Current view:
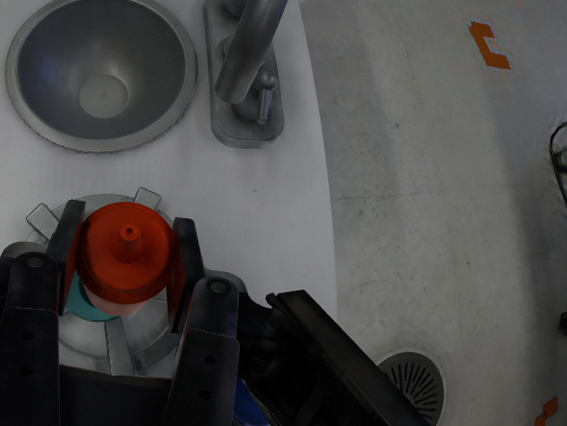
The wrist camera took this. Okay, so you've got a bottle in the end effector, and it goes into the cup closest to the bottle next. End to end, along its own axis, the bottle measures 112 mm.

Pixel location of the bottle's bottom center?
[118, 282]
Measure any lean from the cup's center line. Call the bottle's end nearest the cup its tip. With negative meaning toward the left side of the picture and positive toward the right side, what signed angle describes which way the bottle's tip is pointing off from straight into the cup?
-2°
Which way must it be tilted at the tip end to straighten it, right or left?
right
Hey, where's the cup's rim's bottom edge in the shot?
[98, 320]
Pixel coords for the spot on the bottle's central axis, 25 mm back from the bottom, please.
[120, 276]
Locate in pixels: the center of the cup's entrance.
[98, 277]
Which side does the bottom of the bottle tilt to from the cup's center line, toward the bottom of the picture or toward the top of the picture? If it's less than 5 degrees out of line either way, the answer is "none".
none
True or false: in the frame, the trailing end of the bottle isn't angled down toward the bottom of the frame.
True
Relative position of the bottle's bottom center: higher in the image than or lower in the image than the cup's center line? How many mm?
3.2 mm lower
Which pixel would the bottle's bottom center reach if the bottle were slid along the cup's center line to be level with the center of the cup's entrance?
[118, 283]
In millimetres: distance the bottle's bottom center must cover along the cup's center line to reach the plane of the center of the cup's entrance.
Can't tell exactly when looking along the axis: roughly 0 to 16 mm. A look from the side would help.
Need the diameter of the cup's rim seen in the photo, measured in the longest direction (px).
86
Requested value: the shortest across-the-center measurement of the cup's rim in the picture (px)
84
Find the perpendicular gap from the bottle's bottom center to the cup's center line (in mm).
11.3
